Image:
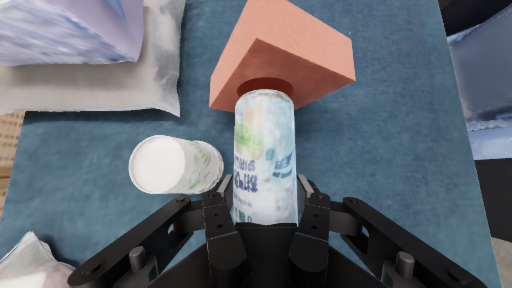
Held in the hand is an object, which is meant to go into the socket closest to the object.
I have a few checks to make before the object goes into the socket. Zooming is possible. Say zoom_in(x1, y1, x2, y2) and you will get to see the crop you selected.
zoom_in(150, 0, 380, 230)
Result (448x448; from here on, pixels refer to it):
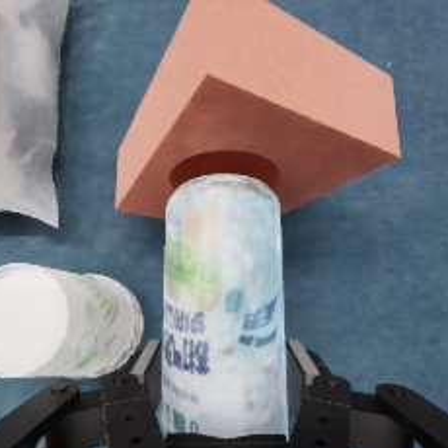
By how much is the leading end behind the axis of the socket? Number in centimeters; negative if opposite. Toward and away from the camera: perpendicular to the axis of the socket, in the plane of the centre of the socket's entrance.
-0.87
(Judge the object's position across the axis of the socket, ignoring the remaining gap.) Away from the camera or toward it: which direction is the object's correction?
Away from the camera.
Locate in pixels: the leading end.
(222, 197)
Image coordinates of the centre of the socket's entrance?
(224, 181)
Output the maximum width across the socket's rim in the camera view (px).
112
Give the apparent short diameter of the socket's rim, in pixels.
53
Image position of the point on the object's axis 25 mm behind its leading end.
(222, 246)
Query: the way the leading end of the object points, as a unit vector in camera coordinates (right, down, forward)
[0.00, -0.99, 0.17]
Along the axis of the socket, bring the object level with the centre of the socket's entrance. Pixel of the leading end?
(222, 173)
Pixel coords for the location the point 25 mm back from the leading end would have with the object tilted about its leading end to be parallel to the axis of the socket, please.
(222, 246)
